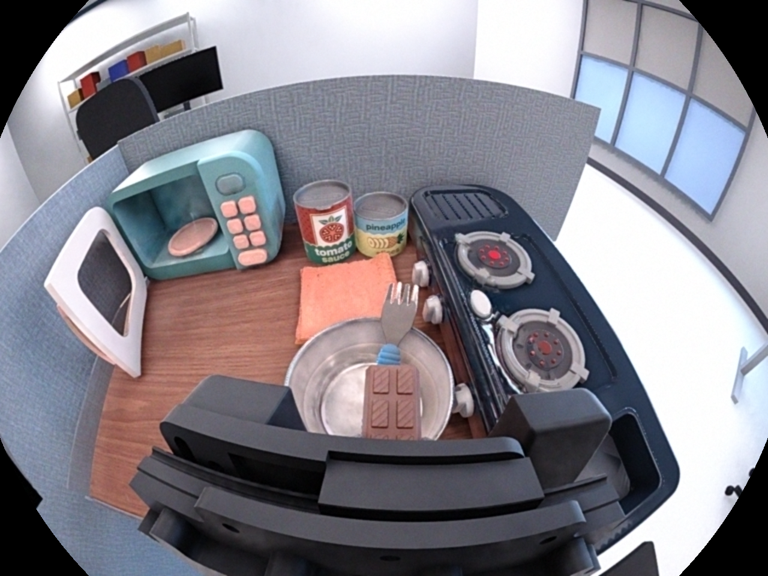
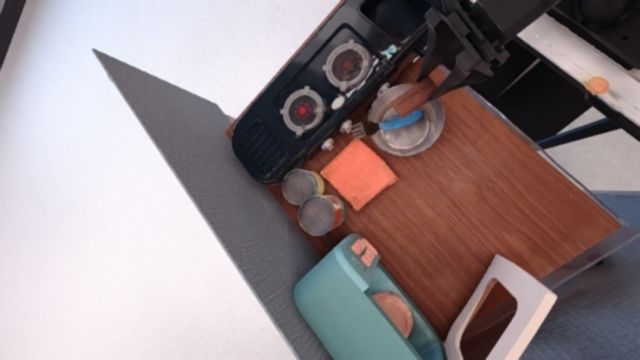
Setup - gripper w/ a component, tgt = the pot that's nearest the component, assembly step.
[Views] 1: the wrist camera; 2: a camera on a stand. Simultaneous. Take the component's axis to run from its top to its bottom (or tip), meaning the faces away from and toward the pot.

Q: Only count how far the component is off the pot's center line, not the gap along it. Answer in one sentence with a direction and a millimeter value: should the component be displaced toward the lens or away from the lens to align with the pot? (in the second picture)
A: It should be displaced 29.9 mm toward the lens.

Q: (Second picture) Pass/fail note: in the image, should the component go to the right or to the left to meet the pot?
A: To the left
